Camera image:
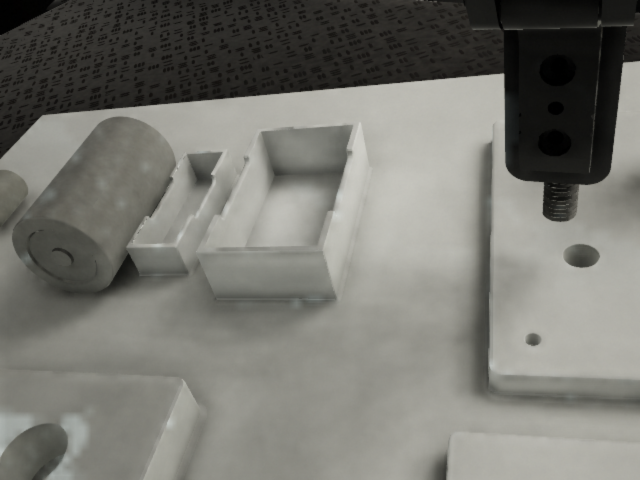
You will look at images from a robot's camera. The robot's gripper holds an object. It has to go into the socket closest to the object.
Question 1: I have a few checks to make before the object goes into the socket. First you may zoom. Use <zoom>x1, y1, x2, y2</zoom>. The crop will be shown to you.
<zoom>510, 170, 640, 300</zoom>
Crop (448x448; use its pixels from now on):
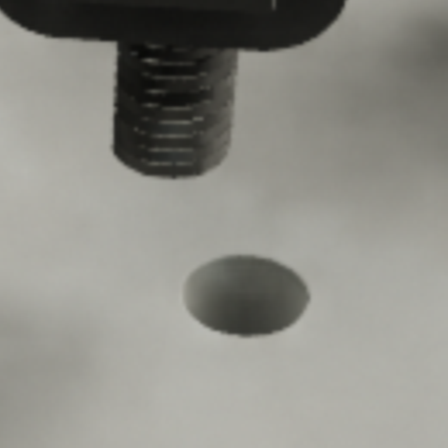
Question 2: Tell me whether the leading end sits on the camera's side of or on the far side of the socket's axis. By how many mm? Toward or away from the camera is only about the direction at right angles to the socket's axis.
0.0 mm
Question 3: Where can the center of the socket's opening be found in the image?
x=244, y=294
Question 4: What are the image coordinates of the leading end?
x=170, y=149
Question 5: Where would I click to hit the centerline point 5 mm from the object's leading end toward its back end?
x=174, y=95
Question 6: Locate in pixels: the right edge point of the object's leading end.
x=230, y=152
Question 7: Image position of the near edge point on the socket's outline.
x=243, y=334
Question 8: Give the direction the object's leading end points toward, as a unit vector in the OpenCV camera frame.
[0.18, 0.76, 0.63]
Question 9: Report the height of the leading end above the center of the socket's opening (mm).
14.2 mm
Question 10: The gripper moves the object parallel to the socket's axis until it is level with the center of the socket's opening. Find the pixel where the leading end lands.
x=165, y=289
